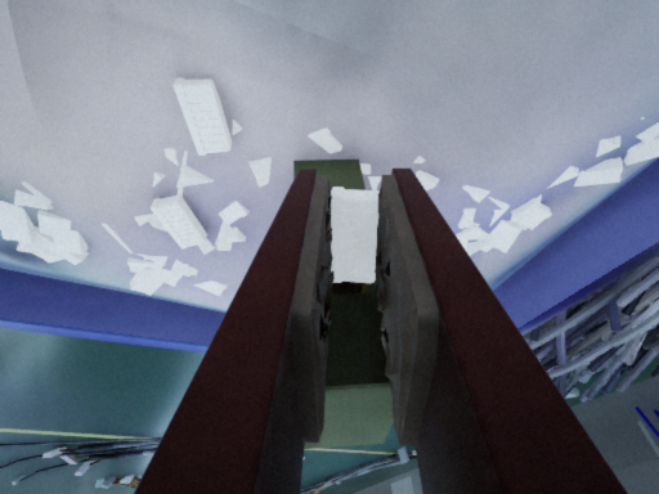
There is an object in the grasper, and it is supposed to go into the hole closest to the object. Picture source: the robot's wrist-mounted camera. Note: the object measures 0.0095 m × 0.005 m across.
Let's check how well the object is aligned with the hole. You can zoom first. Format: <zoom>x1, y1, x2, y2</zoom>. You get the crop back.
<zoom>270, 190, 430, 350</zoom>
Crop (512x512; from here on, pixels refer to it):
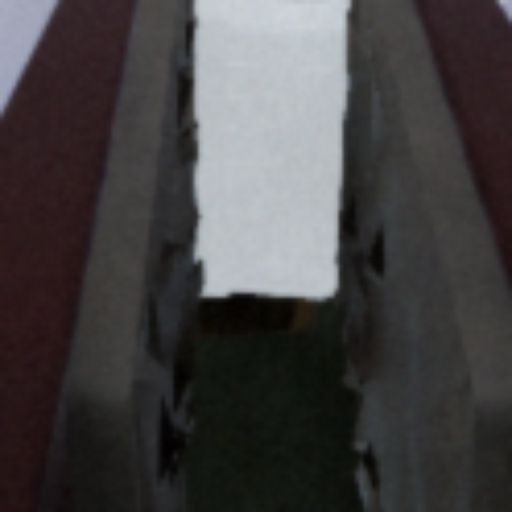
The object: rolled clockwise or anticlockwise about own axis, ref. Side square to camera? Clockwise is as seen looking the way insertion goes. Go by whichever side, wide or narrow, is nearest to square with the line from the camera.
clockwise
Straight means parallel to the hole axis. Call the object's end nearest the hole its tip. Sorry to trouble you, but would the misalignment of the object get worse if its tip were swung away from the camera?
No
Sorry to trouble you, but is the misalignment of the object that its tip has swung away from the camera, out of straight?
No
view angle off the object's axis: 53 degrees
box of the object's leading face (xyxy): [194, 255, 339, 309]
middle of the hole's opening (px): x=232, y=298
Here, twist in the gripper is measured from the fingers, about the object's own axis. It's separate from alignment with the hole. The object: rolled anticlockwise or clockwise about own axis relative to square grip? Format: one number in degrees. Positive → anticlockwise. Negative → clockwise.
-7
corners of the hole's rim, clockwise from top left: x=155, y=267, x=301, y=261, x=313, y=329, x=159, y=336
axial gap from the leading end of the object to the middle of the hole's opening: 1.2 mm
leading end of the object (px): x=268, y=281
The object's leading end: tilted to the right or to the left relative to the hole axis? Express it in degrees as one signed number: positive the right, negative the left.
4
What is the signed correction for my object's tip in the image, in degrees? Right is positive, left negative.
-4°
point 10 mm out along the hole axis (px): x=240, y=200
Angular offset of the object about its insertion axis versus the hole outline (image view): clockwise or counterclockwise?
clockwise
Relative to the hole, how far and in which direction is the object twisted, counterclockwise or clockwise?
It's twisted 13° clockwise.
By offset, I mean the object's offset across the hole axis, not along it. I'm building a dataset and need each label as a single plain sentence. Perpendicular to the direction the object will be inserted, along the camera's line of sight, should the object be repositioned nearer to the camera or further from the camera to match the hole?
It should be repositioned nearer to the camera.
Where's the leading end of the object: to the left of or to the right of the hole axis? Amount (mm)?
2.3 mm right
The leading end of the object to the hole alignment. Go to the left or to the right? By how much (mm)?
2.3 mm left
